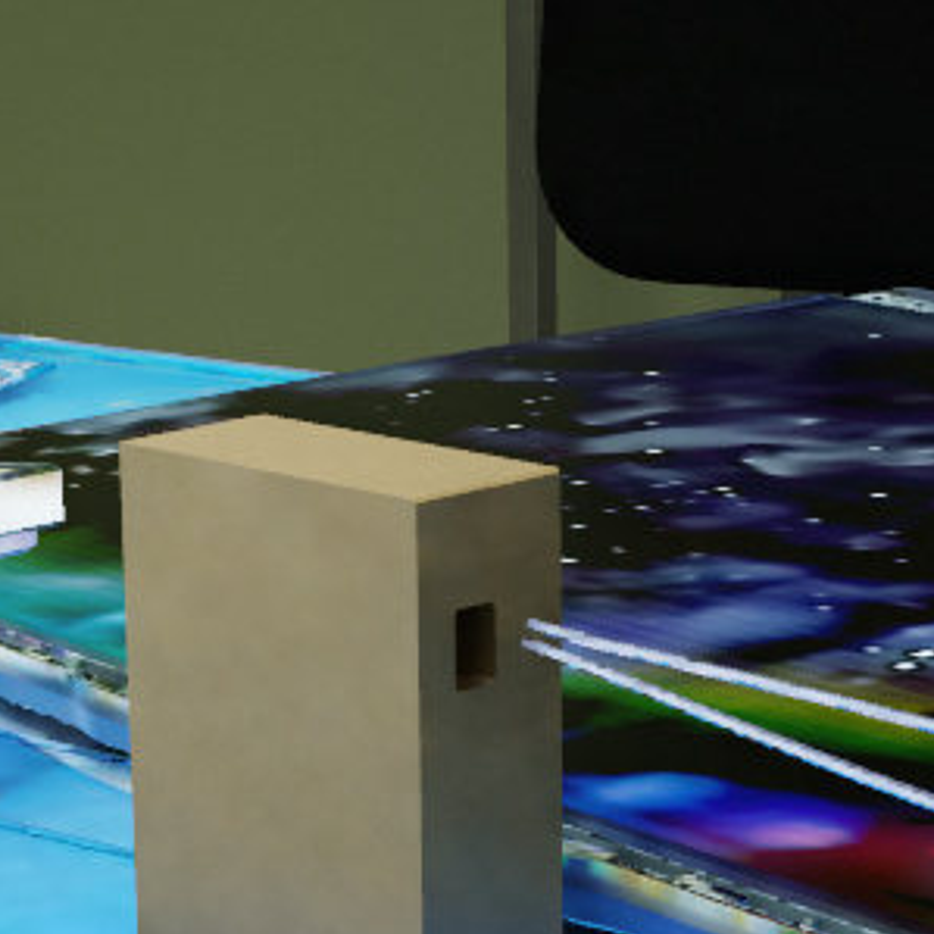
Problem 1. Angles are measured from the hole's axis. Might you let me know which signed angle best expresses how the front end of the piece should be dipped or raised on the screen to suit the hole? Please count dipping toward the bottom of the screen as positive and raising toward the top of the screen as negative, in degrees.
+4°
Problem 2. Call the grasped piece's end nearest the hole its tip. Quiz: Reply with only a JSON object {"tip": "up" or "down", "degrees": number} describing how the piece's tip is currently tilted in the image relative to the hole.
{"tip": "up", "degrees": 4}
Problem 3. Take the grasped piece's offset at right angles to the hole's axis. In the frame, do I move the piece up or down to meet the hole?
down
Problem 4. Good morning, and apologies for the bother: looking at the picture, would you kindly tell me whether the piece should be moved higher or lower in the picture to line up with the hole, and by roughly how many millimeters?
Lower, by 2 mm
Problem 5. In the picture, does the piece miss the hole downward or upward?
It misses upward in the picture.
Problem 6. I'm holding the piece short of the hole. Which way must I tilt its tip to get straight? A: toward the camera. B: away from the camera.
B
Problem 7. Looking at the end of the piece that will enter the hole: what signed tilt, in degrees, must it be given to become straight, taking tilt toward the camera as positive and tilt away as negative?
-7°
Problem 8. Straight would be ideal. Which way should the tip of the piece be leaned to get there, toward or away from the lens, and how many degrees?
Away from the lens, 7°
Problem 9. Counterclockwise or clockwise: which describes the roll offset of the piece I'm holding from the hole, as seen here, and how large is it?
Clockwise, 21°.
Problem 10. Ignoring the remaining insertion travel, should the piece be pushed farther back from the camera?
No.
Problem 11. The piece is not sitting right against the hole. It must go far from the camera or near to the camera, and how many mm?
Near to the camera, by 1 mm.
